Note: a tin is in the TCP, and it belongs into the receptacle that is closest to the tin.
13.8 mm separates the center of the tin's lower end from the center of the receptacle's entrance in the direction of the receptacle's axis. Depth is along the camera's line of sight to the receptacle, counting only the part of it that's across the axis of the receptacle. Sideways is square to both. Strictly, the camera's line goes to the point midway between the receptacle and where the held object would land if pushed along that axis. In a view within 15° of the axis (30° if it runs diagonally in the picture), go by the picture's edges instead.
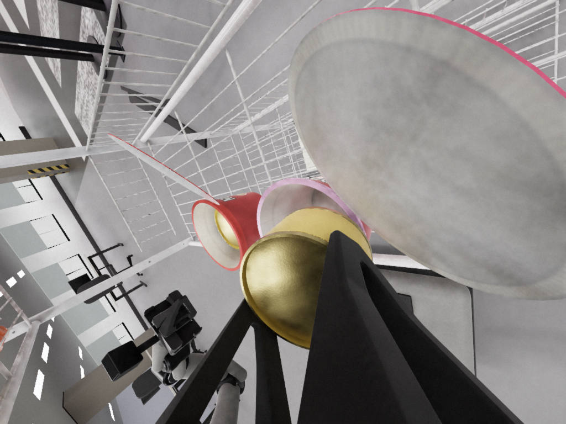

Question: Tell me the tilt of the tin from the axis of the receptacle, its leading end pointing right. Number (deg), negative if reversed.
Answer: -7
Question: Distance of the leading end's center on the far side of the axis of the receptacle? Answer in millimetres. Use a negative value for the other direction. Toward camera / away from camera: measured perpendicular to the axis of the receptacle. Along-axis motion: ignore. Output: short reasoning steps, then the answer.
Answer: Leading end at [318, 253], receptacle at [302, 239]
Gap along the axis ≈ 13.8 mm
Pushed straight in, it lands at [328, 242]
Its miss has a component of 15.6 px to the near side
Scale that way ≈ 1.01 px/mm
Offset = 15.6 / 1.01 = 15.4 mm
So: -15.4
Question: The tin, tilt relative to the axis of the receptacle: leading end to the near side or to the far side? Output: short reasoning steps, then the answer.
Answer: Leading end at [318, 253]
30 mm back along its center line: [303, 283]
If it were straight, that would be at [291, 284]
The difference has a component of 8.2 px to the near side
At about 1.13 px/mm, that's 8.2 / 1.13 = 7.3 mm
Its back end leans asin(7.3 / 30) = 14° that way, so its leading end points to the far side
So: Far side
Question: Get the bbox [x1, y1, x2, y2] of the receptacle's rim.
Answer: [260, 184, 361, 288]
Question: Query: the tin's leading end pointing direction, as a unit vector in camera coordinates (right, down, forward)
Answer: [0.40, -0.31, 0.86]
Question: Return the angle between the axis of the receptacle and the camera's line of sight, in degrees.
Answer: 46 deg
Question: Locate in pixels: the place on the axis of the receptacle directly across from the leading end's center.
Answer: [292, 249]
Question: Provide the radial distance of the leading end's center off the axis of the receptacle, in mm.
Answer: 20.7 mm
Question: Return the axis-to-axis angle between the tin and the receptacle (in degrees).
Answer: 15 deg
